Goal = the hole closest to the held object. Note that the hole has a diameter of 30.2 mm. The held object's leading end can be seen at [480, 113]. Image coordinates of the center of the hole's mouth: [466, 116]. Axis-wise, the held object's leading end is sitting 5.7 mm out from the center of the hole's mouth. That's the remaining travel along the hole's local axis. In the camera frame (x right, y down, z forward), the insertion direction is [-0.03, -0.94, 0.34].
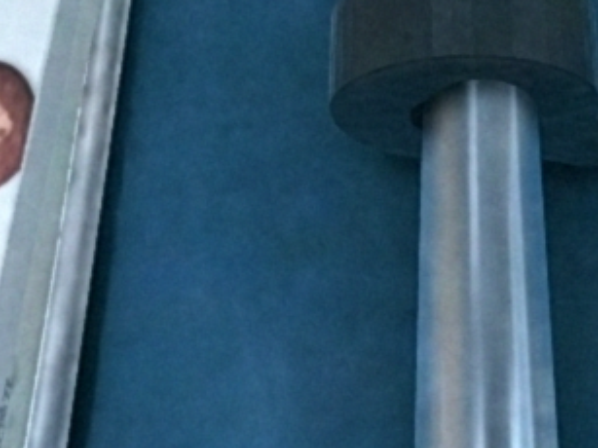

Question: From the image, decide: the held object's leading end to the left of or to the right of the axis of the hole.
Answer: Right
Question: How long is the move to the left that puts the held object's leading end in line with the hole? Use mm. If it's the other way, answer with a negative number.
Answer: +4
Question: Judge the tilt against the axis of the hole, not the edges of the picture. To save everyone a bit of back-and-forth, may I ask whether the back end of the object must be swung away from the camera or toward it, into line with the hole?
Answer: Away
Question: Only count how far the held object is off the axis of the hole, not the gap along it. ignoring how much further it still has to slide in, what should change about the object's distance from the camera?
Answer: make it farther
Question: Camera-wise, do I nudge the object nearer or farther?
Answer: farther
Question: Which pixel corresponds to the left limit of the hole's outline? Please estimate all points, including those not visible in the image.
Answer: [408, 118]
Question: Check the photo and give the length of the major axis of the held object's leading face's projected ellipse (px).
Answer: 114
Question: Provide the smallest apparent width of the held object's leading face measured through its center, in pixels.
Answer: 65
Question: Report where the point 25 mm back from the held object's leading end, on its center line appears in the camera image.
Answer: [481, 202]
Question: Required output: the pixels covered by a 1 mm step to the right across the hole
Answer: 3.8
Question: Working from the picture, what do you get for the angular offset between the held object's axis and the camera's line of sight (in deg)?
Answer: 54.9
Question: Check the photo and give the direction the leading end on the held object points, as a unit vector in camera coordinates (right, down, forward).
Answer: [-0.02, -0.84, 0.54]
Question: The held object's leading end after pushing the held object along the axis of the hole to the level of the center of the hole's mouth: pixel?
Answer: [479, 91]
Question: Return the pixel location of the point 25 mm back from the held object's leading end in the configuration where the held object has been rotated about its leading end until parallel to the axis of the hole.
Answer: [483, 211]
